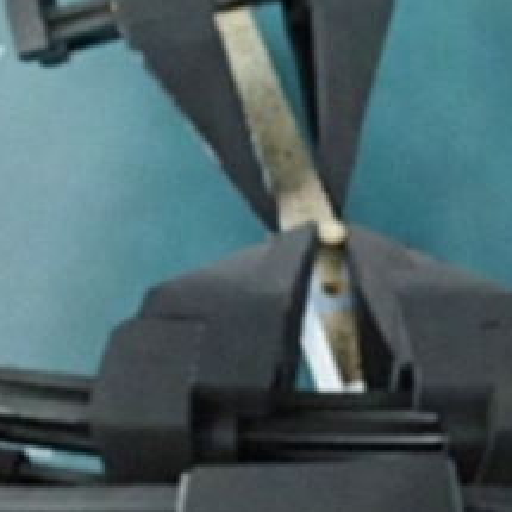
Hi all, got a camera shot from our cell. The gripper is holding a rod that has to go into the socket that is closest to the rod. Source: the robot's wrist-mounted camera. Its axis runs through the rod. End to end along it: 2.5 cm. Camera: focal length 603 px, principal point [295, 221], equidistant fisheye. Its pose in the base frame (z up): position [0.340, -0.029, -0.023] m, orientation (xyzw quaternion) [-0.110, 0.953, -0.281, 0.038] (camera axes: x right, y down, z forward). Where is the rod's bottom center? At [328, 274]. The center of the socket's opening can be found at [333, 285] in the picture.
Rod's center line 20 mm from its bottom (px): [331, 241]
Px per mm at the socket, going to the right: 3.2
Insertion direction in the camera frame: [0.01, 0.54, 0.84]
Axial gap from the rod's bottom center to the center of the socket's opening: 5.7 mm
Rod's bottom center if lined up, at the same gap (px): [334, 277]
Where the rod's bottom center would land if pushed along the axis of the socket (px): [328, 283]

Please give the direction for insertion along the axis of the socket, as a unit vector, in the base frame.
[0.00, 0.00, -1.00]

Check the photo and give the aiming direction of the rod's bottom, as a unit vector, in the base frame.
[0.01, -0.01, -1.00]

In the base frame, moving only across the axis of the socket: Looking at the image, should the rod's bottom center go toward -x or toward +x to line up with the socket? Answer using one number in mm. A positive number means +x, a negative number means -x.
-1.8

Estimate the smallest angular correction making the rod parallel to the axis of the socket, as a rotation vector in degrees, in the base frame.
[1, 0, 0]

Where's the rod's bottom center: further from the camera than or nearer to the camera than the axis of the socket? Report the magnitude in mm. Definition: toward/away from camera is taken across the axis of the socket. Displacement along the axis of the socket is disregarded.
Further, 0.8 mm
